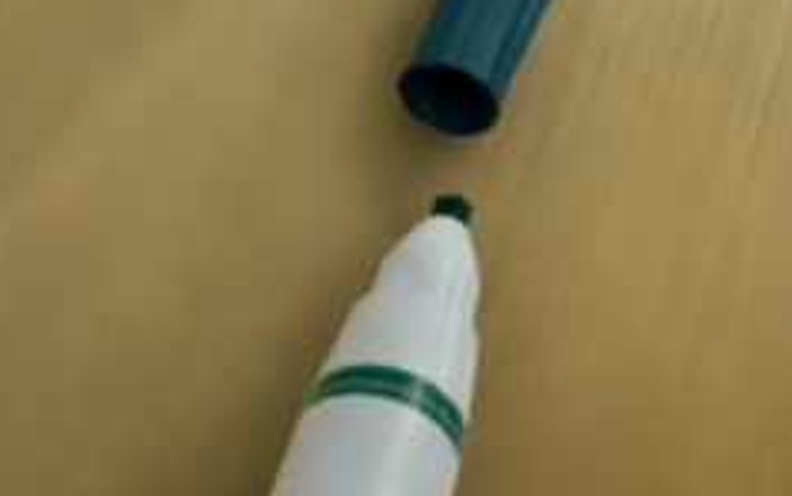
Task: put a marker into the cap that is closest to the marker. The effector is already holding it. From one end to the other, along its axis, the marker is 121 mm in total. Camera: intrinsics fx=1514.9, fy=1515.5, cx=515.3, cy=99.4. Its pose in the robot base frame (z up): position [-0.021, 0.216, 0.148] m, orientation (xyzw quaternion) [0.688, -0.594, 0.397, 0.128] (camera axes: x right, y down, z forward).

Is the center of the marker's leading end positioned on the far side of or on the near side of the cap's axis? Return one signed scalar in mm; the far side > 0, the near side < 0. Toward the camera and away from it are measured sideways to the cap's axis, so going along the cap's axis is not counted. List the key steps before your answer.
Leading end at (451, 198), cap at (448, 99)
Gap along the axis ≈ 14.7 mm
Pushed straight in, it lands at (485, 115)
Its miss has a component of 0.1 px to the far side
Scale that way ≈ 4.69 px/mm
Offset = 0.1 / 4.69 = 0.0 mm
Final answer: 0.0
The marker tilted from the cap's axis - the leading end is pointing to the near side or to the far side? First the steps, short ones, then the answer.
If it were straight, the marker would be seen about 54° from end-on
It's seen about 43° from end-on
Its tail end leans 54 - 43 = 11° to the near side, so its leading end points to the far side
Final answer: far side
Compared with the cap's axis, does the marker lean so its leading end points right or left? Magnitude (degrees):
left, 3 degrees
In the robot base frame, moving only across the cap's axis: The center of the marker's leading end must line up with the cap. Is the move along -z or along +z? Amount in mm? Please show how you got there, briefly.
Move right ≈ -5.4 mm, along [-0.37, -0.78, 0.51]
Move to the far side ≈ 0.0 mm, along [-0.23, -0.45, -0.86]
z: -5.4 × 0.51 + 0.0 × -0.86 = -2.8 mm
Final answer: -z, 2.8 mm
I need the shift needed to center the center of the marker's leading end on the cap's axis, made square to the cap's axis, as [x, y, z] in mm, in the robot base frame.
[2.0, 4.2, -2.7]
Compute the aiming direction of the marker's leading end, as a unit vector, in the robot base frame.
[0.85, -0.48, -0.21]
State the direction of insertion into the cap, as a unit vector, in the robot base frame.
[0.90, -0.43, -0.01]
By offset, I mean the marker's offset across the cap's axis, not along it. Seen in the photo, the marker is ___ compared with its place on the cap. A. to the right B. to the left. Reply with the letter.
A
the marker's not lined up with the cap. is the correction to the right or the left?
to the left
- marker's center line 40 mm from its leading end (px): (375, 439)
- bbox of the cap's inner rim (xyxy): [402, 65, 494, 133]
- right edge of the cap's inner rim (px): (493, 118)
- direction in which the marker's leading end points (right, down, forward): [0.17, -0.60, 0.78]
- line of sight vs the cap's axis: 51 degrees
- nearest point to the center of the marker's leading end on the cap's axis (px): (412, 181)
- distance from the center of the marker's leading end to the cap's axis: 5.4 mm
